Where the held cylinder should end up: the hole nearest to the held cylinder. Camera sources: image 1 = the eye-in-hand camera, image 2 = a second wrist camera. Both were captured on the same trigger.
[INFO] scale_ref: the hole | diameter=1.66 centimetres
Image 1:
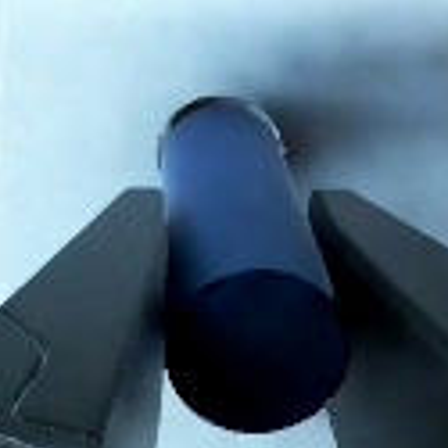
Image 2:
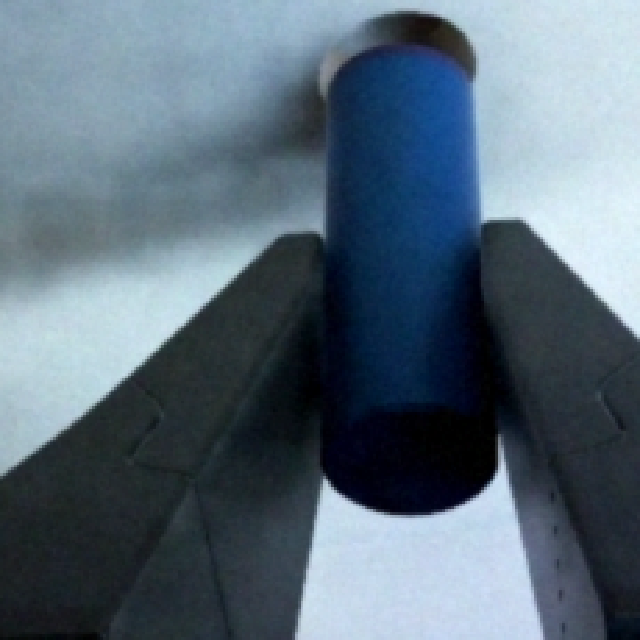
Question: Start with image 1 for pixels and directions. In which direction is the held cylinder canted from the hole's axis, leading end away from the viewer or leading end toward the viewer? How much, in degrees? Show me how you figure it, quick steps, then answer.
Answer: Leading end at (221,162)
30 mm back along its center line: (239,260)
If it were straight, that would be at (197,260)
The difference has a component of 7.9 px toward the viewer
At about 8.94 px/mm, that's 7.9 / 8.94 = 0.9 mm
Its rear end leans asin(0.9 / 30) = 2° that way, so its leading end points away from the viewer
Answer: Away, 2°
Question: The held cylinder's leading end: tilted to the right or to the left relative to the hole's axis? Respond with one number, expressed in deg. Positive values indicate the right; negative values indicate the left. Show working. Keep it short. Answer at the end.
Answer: Leading end at (221,162)
30 mm back along its center line: (239,260)
If it were straight, that would be at (197,260)
The difference has a component of 40.9 px to the right
At about 9.85 px/mm, that's 40.9 / 9.85 = 4.2 mm
Its rear end leans asin(4.2 / 30) = 8° that way, so its leading end points to the left
Answer: -8
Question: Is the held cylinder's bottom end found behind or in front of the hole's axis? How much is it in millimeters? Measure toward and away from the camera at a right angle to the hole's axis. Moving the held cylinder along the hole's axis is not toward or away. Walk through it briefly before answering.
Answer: Image 1: leading end at (221,162), hole at (220,157)
Image 2: leading end at (400,96), hole at (397,75)
Let g be the gap along the axis, d the offset away from image 1's camera, and s the offset to the right in image 1
s ≈ 0.2 mm
In image 1 it looks 0.6 mm out along the axis: 0.34 g + 0.94 d = 0.6
In image 2 it looks 2.3 mm out along the axis: 0.65 g - 0.73 d - 0.2 s = 2.3
Solving: g = 3.1 mm, d = -0.5 mm
Answer: In front, 0.5 mm
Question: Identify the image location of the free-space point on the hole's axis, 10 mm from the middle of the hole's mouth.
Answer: (214,183)
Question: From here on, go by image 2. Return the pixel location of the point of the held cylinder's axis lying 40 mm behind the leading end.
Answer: (407,385)
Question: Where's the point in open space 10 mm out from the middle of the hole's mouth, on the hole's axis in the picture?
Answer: (412,135)
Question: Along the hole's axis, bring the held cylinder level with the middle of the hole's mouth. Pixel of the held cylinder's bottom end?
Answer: (395,78)
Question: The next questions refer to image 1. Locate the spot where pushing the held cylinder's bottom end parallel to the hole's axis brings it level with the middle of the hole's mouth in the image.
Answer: (222,154)
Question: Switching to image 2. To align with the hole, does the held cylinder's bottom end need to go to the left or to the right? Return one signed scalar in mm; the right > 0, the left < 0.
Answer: +0.3
